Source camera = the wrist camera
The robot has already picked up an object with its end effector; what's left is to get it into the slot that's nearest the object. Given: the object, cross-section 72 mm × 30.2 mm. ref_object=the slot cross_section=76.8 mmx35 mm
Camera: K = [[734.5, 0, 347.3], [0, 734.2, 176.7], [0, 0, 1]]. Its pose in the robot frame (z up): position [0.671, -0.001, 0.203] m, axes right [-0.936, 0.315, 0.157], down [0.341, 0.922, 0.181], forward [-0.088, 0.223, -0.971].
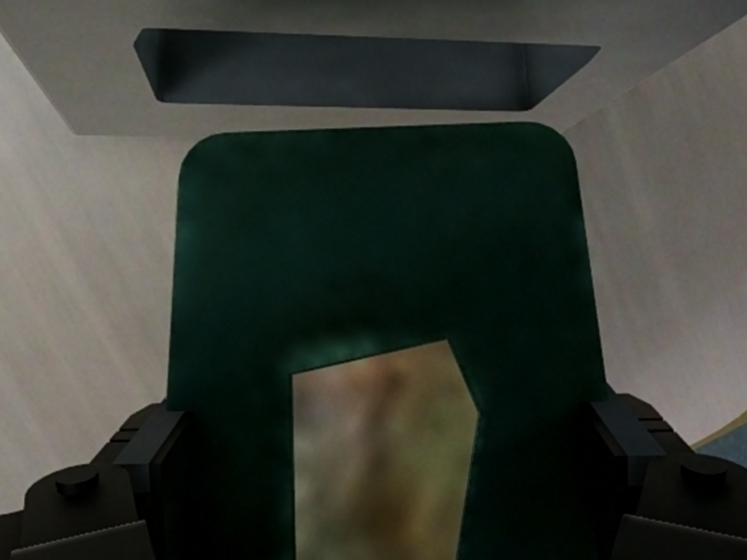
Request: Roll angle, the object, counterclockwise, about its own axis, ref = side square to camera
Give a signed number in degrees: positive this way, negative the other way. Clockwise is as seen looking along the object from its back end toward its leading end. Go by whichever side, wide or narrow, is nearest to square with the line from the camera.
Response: 1
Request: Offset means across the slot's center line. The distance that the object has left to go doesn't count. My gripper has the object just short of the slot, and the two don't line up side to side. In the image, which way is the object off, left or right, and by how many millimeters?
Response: Right, 1.3 mm
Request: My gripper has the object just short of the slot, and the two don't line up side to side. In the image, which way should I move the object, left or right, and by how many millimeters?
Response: Left, 1.3 mm
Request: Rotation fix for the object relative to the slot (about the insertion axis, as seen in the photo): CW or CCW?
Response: CW
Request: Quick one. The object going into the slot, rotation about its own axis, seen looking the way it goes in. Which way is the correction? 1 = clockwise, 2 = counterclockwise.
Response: 1
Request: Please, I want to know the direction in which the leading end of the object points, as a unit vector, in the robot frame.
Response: [-0.33, -0.79, -0.51]
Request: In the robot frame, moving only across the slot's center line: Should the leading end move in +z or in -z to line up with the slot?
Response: +z
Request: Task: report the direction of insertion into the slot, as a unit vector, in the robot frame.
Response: [-0.33, -0.86, -0.39]
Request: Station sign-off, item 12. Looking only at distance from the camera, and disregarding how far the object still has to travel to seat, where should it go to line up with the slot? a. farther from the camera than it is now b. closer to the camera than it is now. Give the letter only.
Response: b
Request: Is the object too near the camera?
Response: No
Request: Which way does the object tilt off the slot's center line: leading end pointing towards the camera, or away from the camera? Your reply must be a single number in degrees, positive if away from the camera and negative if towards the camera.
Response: 8
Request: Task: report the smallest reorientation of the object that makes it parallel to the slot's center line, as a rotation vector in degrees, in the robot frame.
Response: [-8, 2, 1]
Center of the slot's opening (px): (363, 76)
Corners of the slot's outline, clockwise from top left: (128, 26), (612, 46), (527, 111), (151, 102)
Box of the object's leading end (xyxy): [205, 116, 534, 182]
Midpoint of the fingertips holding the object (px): (387, 428)
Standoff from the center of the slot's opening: 9.7 mm
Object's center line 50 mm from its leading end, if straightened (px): (382, 418)
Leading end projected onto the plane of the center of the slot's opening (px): (371, 103)
